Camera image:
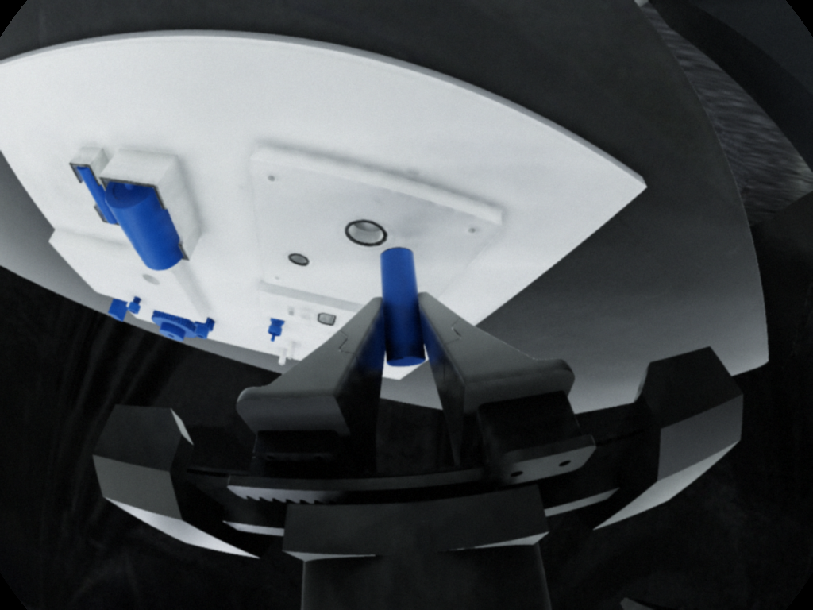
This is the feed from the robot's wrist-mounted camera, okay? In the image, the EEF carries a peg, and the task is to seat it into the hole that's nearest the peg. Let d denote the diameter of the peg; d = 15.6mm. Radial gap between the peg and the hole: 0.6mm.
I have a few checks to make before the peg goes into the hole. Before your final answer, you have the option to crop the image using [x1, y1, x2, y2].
[300, 180, 490, 370]
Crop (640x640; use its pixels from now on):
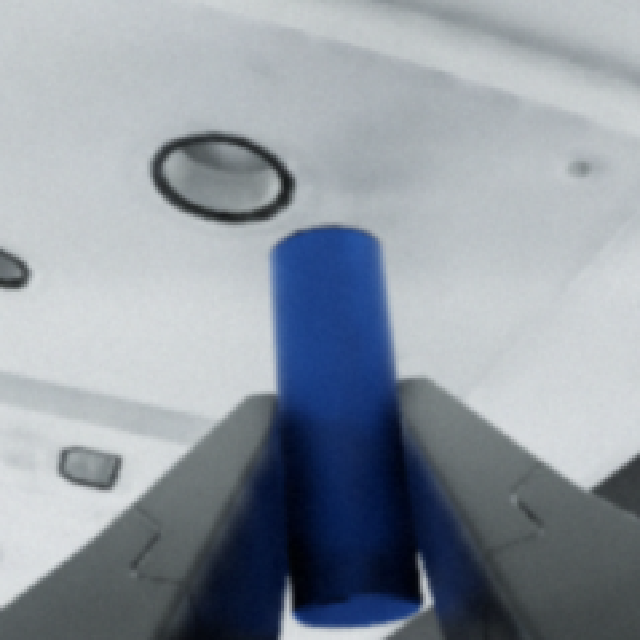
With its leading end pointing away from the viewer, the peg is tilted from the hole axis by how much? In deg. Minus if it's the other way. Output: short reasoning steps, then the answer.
If it were straight, the peg would be seen about 56° from end-on
It's seen about 59° from end-on
Its tail end leans 59 - 56 = 3° away from the viewer, so its leading end points toward the viewer
=> -3
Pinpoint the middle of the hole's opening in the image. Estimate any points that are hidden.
(221, 180)
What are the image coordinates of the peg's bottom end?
(325, 253)
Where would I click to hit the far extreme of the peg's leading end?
(317, 282)
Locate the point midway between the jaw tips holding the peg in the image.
(347, 406)
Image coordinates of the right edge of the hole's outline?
(281, 190)
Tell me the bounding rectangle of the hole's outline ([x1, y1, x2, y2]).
[162, 141, 280, 216]
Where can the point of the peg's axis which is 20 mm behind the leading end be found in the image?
(337, 389)
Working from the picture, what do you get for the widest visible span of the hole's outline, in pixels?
120
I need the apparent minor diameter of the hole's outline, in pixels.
72
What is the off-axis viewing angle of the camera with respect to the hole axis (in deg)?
53
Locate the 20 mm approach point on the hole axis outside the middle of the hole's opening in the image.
(196, 299)
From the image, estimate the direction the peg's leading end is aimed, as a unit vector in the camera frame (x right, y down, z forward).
[-0.09, -0.92, 0.38]
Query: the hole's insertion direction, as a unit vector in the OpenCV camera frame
[0.10, -0.89, 0.44]
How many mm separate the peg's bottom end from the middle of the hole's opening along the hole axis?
10.9 mm
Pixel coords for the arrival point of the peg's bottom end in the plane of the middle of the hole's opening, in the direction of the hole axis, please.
(334, 190)
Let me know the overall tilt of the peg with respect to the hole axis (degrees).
11
